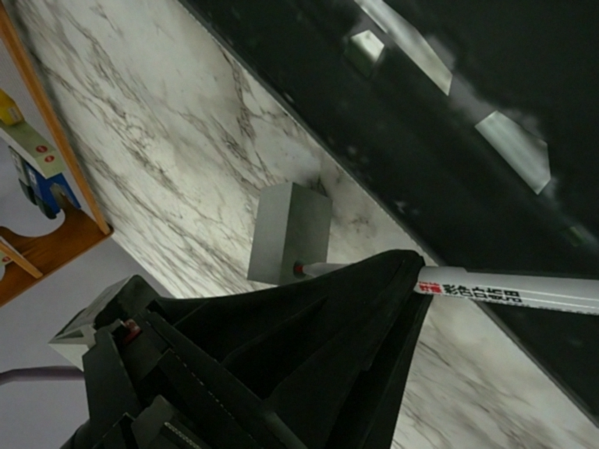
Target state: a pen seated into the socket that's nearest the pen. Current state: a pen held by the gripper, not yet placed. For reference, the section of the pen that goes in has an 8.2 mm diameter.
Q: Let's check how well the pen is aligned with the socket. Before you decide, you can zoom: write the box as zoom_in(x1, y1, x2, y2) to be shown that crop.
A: zoom_in(240, 230, 340, 330)
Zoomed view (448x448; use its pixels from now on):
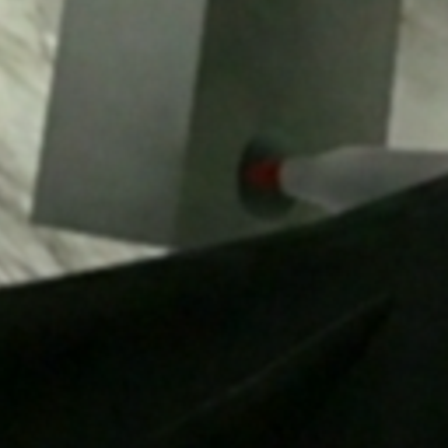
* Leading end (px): (250, 173)
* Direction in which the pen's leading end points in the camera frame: [-0.72, 0.05, 0.69]

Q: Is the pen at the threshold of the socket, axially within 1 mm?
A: No
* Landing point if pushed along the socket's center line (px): (227, 170)
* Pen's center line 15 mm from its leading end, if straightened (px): (340, 183)

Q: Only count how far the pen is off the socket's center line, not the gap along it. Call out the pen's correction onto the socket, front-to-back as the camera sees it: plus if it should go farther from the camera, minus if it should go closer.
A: +8 mm

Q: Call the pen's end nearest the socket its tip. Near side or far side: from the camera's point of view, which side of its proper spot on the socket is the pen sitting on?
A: Near side

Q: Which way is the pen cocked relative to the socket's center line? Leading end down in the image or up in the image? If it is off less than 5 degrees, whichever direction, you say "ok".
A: ok

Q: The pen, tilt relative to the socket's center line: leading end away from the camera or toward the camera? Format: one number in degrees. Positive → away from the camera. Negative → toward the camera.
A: -0.3
